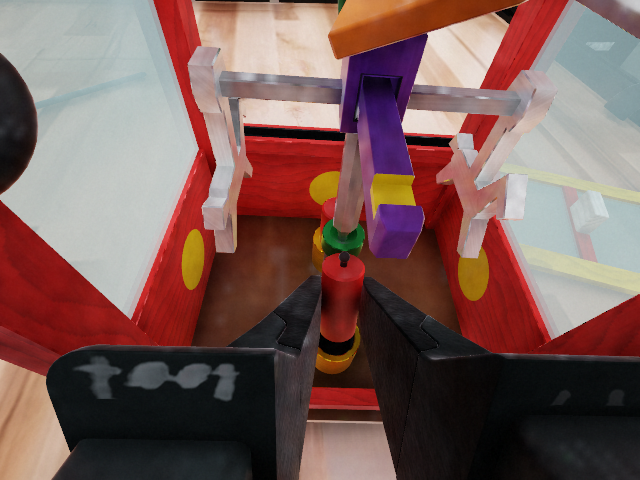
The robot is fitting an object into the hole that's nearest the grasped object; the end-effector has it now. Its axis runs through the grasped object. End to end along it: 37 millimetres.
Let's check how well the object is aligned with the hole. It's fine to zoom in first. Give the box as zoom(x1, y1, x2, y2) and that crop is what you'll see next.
zoom(270, 220, 420, 370)
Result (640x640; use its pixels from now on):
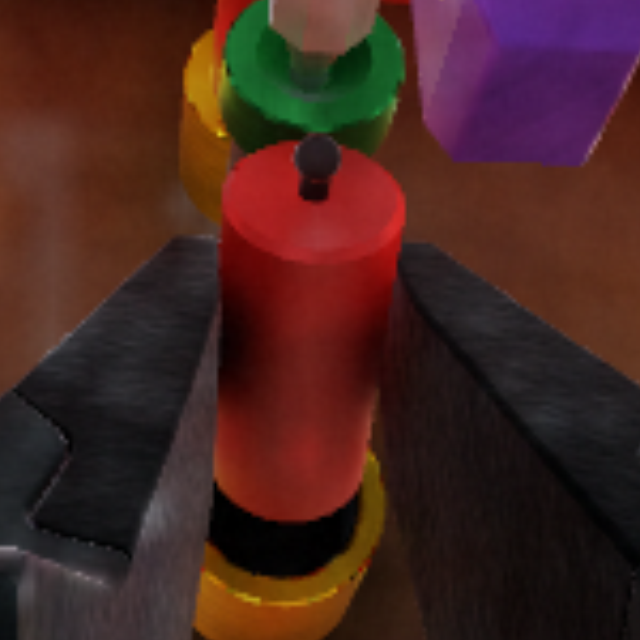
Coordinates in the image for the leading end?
(286, 460)
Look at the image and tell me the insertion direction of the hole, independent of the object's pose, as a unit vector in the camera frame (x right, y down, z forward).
[-0.06, 0.60, 0.80]
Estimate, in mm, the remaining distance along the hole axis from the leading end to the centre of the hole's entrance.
4.3 mm
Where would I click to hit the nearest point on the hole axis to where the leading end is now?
(282, 476)
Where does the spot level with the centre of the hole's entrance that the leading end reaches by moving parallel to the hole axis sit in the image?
(281, 477)
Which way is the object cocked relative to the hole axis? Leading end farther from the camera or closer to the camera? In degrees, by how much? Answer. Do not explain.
15.8 degrees closer
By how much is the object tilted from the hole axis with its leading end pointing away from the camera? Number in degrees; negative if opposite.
-15.8
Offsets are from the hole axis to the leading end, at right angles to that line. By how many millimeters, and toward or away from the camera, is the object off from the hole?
1.5 mm away from the camera.
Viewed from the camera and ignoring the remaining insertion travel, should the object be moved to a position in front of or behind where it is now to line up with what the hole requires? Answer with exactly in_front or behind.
in_front
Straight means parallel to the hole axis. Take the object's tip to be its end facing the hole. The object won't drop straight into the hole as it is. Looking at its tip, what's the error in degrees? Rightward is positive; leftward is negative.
+5.7°
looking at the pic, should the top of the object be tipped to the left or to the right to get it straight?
right
